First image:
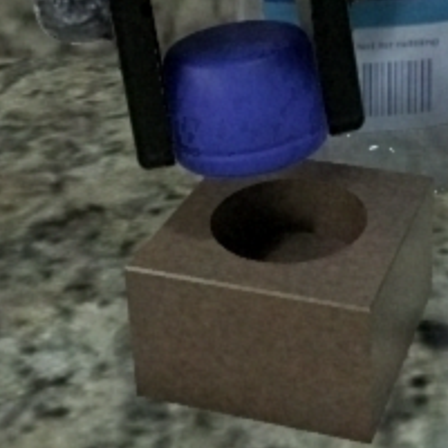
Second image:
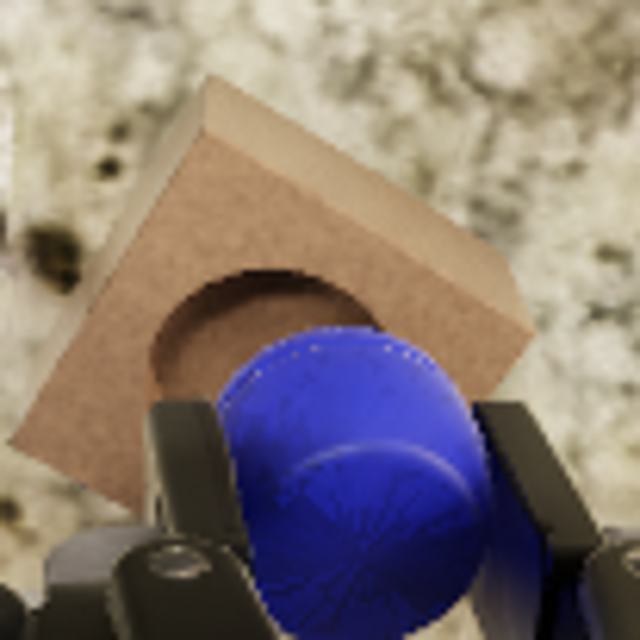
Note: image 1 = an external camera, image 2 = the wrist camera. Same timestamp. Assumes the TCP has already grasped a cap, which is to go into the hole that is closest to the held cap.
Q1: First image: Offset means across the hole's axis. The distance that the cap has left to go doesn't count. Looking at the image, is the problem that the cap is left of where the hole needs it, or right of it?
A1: It's left of it.

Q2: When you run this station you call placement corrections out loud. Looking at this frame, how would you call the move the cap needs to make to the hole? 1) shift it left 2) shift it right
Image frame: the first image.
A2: 2

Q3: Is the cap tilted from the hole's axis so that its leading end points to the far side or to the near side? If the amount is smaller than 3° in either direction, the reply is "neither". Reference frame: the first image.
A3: Near side

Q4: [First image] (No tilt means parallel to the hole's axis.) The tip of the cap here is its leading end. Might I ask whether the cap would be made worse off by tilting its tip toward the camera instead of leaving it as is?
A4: Yes

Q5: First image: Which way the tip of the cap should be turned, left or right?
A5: It should be turned to the left.

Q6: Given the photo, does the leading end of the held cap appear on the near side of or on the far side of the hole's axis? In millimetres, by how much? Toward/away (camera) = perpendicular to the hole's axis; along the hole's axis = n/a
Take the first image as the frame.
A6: Near side, 3 mm

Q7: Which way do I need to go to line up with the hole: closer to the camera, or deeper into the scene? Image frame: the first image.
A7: Deeper into the scene.
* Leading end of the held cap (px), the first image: [253, 148]
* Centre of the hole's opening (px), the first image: [289, 218]
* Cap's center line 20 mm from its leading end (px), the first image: [238, 53]
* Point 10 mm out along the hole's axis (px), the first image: [287, 175]
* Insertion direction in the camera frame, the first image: [-0.01, 0.93, 0.36]
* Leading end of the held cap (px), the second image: [333, 437]
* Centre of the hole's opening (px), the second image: [270, 389]
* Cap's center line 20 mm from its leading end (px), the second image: [358, 536]
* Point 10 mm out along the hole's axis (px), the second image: [271, 423]
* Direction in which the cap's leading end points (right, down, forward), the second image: [-0.03, -0.63, 0.78]
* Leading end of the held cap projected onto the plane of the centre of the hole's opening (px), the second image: [326, 373]
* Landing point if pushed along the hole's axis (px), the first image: [257, 229]

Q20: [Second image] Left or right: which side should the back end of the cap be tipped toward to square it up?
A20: Left
